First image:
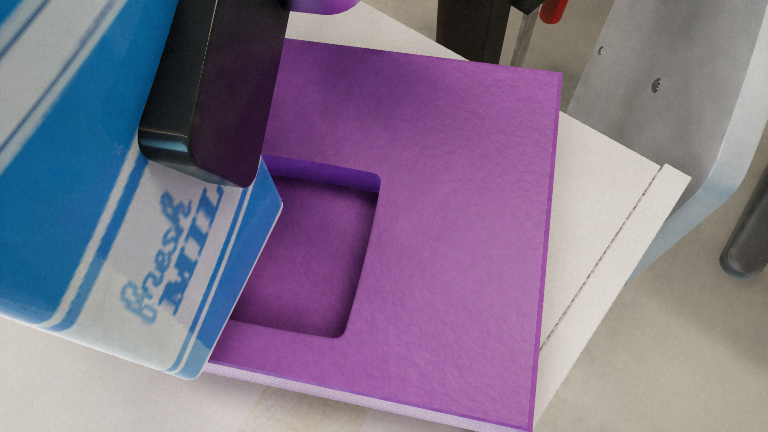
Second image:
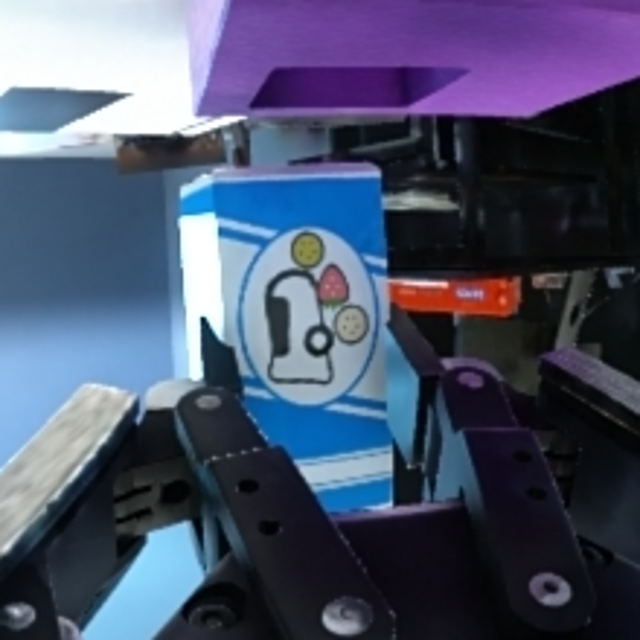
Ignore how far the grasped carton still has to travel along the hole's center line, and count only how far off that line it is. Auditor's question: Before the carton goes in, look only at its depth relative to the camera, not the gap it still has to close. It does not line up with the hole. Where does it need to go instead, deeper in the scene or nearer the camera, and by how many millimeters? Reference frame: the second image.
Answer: Nearer the camera, 11 mm

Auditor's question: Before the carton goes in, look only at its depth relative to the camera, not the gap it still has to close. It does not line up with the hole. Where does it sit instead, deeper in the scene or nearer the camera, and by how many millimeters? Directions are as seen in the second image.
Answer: Deeper in the scene, 11 mm

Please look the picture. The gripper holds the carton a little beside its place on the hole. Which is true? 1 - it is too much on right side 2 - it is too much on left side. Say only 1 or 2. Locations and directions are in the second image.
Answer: 2
